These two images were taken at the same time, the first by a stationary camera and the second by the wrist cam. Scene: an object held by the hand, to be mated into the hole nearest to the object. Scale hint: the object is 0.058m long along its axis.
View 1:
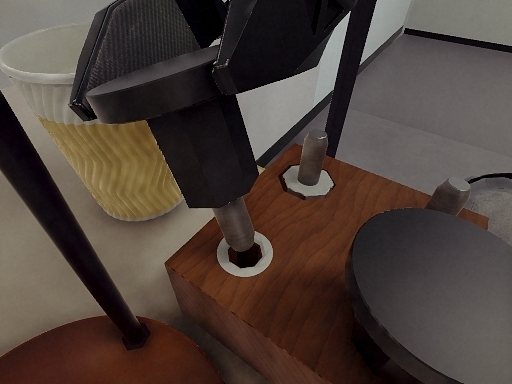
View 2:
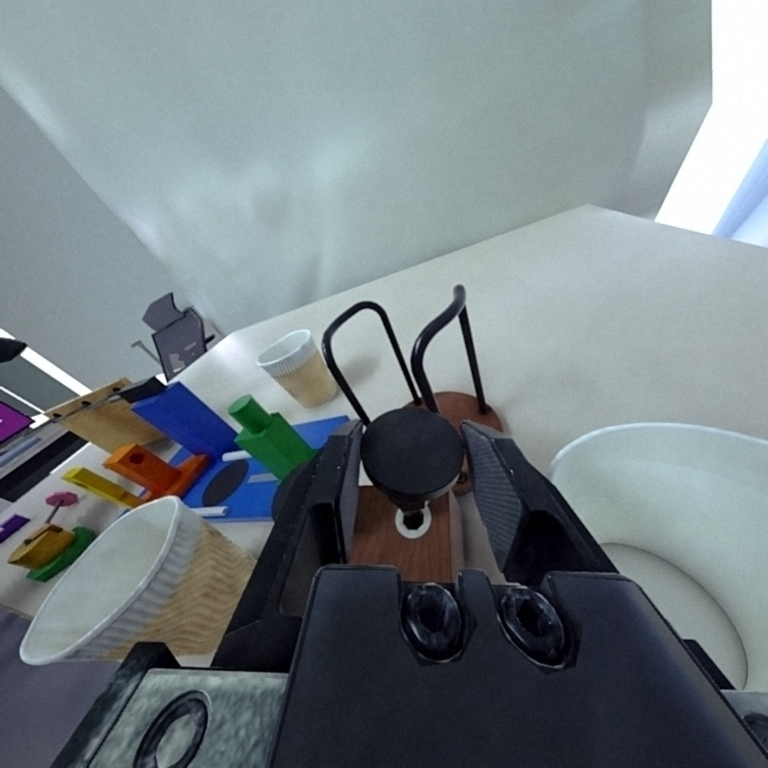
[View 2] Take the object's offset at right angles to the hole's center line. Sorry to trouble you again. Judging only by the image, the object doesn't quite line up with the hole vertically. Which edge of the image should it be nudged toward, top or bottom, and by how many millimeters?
Bottom, 1.8 mm

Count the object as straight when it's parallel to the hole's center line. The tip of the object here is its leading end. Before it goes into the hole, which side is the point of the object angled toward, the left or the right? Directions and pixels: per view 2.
It's angled toward the left.

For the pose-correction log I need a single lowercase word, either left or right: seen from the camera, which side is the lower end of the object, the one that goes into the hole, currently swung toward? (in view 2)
left
